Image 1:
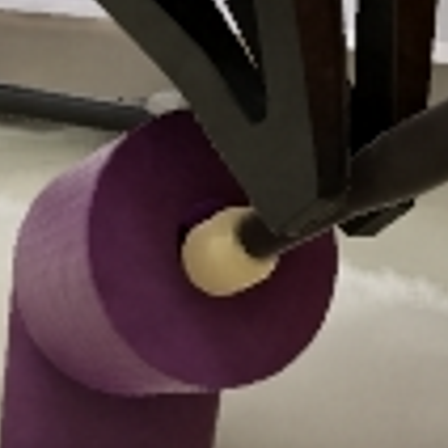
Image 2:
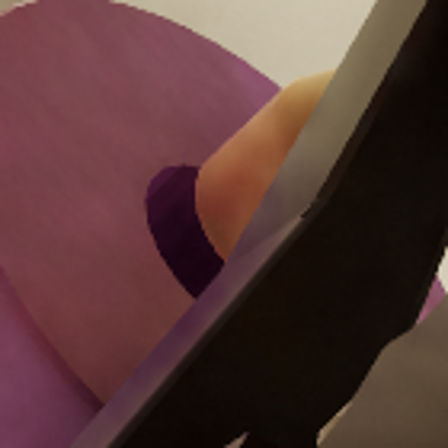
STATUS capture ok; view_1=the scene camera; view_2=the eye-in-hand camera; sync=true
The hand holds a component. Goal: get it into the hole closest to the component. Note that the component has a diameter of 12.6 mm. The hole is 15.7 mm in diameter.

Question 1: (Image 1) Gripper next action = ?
Swing the component's rear end 5° toward the bottom of the picture and 4° nearer to the camera, pivoting on its leading end. Move the component 2.2 mm toward the top of the picture and 2.3 mm further from the camera. Then push it straight in.
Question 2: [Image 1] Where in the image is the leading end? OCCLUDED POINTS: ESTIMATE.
(212, 260)
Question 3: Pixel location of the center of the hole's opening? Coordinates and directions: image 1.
(218, 245)
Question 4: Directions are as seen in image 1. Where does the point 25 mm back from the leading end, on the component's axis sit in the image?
(287, 222)
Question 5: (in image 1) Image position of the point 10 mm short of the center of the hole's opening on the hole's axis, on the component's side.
(246, 236)
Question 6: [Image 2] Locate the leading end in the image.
(254, 234)
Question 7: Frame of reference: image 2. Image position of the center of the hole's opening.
(232, 252)
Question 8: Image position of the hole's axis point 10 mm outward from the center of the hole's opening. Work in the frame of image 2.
(321, 168)
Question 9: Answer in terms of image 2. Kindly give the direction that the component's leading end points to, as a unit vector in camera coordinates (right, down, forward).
[-0.63, 0.61, 0.49]
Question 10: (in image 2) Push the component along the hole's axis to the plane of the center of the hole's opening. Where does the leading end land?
(250, 238)
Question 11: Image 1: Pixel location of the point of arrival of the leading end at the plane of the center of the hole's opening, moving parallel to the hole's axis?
(211, 261)
